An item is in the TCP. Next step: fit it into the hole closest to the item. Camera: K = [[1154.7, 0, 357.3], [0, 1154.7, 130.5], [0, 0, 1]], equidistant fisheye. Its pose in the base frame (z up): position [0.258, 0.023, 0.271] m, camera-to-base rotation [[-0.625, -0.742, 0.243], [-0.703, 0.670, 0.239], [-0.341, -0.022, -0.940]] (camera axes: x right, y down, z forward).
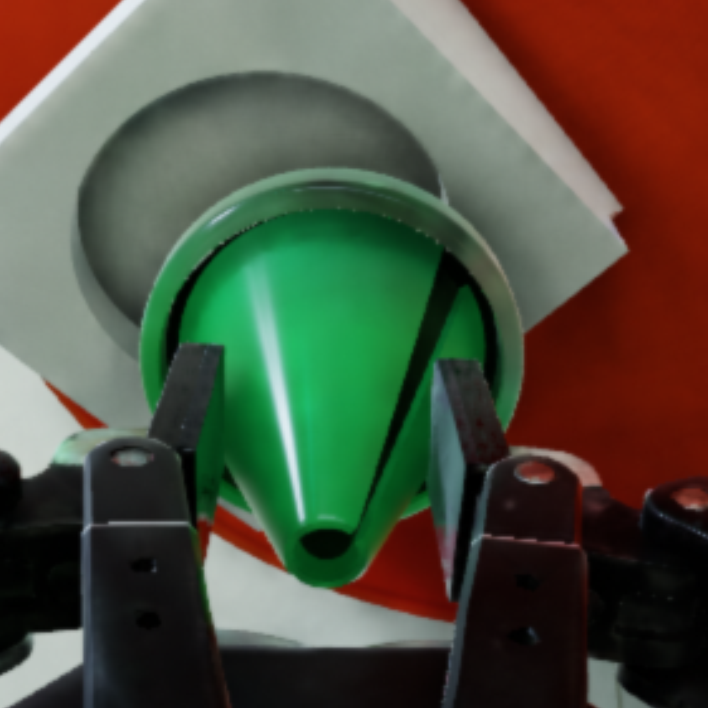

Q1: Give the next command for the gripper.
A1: Tilt the item's rear end 4.4 degrees to the right and 12.3 degrees further from the camera, pivoting on its leading end. Move the item 11 mm to the left and 18 mm nearer to the camera. Then guide it straight in.

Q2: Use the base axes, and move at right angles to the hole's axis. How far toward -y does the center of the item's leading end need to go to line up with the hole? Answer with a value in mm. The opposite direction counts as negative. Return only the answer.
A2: 3

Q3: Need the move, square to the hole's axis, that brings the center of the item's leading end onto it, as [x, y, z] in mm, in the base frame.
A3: [16.6, -3.4, 12.3]

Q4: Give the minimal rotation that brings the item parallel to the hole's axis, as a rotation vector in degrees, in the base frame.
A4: [-4, -12, -3]
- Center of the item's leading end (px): [331, 347]
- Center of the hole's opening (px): [261, 249]
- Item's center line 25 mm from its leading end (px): [330, 407]
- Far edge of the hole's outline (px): [278, 399]
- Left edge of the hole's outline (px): [73, 265]
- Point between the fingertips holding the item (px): [330, 409]
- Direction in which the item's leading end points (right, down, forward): [-0.01, -0.23, 0.97]
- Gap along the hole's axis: 9 mm
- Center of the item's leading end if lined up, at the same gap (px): [262, 274]
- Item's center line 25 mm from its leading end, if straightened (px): [343, 433]
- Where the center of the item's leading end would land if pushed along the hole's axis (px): [328, 321]
